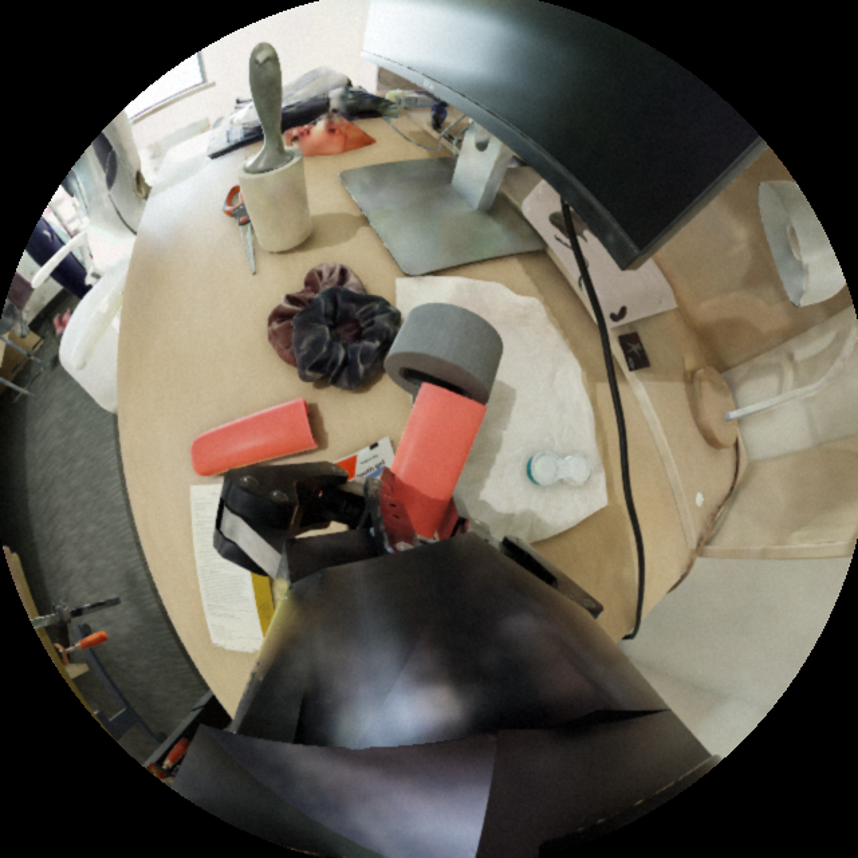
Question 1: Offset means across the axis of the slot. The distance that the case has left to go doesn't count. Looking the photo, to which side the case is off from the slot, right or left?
Right
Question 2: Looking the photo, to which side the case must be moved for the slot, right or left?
Left
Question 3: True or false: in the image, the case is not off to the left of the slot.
True
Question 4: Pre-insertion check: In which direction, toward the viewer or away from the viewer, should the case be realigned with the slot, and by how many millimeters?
Away from the viewer, 4 mm
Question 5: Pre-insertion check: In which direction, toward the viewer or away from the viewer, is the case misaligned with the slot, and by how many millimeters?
Toward the viewer, 4 mm
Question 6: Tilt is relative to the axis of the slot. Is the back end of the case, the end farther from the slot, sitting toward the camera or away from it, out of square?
Away from it
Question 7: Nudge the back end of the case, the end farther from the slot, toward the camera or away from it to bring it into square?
Toward the camera
